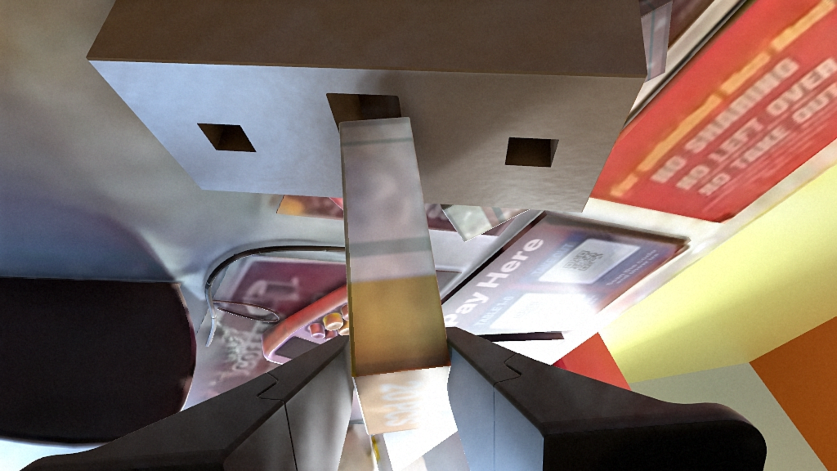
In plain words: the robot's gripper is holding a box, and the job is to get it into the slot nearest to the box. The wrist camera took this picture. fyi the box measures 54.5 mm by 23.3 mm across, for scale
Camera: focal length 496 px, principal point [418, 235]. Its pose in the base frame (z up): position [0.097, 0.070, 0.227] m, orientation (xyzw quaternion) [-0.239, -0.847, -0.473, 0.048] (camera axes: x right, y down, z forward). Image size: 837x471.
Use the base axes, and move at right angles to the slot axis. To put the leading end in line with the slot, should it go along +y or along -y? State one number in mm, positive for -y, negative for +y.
3.7
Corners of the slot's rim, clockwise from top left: [325, 92], [398, 95], [411, 185], [355, 182]

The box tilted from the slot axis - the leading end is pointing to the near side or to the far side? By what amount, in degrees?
Far side, 12°

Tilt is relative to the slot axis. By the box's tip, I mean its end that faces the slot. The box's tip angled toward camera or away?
away
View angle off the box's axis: 48°
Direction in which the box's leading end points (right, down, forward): [-0.12, -0.81, 0.57]

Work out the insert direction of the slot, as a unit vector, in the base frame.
[-0.44, 0.00, -0.90]
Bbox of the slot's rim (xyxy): [325, 92, 411, 185]

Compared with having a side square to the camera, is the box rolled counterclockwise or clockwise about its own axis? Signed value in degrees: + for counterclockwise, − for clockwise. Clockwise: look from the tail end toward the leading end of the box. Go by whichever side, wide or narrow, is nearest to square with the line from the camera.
-1
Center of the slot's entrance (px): [374, 145]

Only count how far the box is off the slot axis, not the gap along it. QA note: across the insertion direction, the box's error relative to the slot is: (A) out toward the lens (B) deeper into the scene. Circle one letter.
B
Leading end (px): [378, 175]

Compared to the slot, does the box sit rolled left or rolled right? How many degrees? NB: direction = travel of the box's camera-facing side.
Right, 5°

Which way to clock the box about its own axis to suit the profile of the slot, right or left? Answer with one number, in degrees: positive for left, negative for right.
5

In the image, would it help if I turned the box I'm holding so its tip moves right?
Yes

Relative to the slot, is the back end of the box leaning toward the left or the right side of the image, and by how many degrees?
Toward the right side, 11 degrees

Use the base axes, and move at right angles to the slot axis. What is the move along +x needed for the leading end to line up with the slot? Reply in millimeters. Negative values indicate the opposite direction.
1.7
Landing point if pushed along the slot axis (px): [382, 150]
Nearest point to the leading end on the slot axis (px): [369, 170]
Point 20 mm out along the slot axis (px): [366, 190]
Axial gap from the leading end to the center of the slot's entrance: 11.2 mm

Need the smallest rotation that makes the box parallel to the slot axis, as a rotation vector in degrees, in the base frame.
[-4, 16, 2]

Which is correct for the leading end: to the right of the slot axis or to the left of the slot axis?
Right

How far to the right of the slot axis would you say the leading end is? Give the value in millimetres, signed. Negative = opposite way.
3.5
